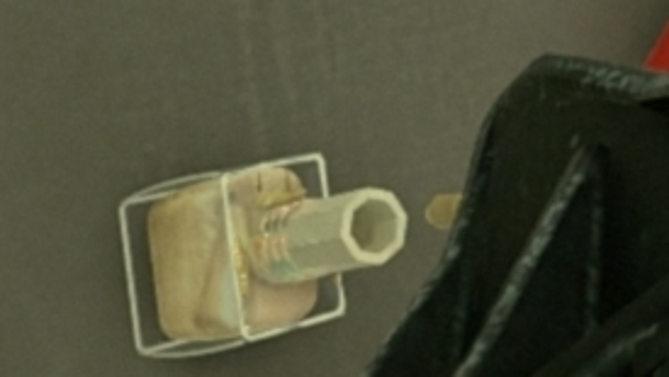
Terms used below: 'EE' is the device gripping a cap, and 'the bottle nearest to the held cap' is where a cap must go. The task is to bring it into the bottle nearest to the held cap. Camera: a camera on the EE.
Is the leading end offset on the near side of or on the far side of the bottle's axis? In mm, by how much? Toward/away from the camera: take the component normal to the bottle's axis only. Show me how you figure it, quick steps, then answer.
Leading end at x=432, y=214, bottle at x=374, y=225
Gap along the axis ≈ 18.4 mm
Pushed straight in, it lands at x=362, y=228
Its miss has a component of 12.3 px to the near side
Scale that way ≈ 6.08 px/mm
Offset = 12.3 / 6.08 = 2.0 mm
Final answer: Near side, 2.0 mm
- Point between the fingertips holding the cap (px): x=646, y=96
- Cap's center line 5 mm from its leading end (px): x=448, y=210
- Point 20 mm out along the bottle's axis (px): x=450, y=210
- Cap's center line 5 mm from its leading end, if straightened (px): x=452, y=210
